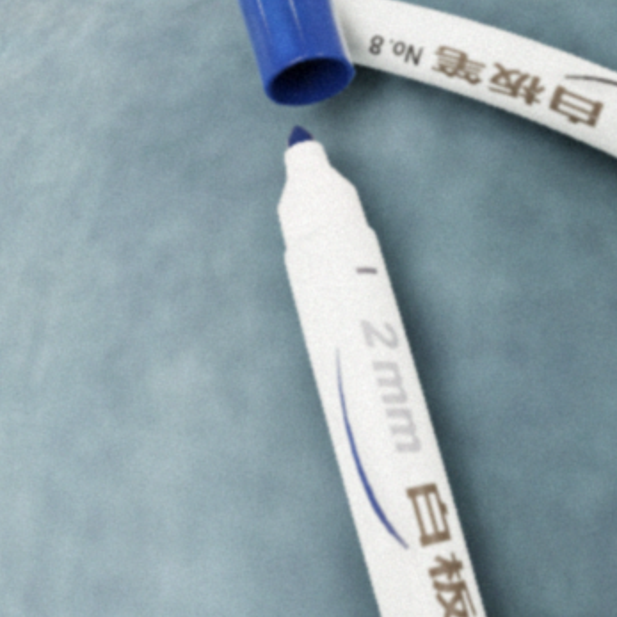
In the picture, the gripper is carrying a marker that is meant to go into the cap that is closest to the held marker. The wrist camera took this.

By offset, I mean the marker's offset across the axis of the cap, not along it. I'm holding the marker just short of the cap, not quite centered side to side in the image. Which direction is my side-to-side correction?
Rightward.
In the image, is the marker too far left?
Yes
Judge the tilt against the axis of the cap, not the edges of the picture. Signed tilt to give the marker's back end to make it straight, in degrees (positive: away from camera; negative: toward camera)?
+6°
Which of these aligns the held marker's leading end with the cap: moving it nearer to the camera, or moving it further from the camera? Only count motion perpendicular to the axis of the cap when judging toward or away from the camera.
nearer
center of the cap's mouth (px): [309, 82]
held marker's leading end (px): [296, 128]
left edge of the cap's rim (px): [270, 93]
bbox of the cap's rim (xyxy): [270, 58, 349, 104]
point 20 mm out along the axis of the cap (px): [336, 173]
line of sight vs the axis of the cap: 54 degrees
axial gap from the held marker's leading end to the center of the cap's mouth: 0.5 cm
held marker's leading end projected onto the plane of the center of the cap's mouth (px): [290, 105]
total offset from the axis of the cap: 0.7 cm
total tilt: 6 degrees
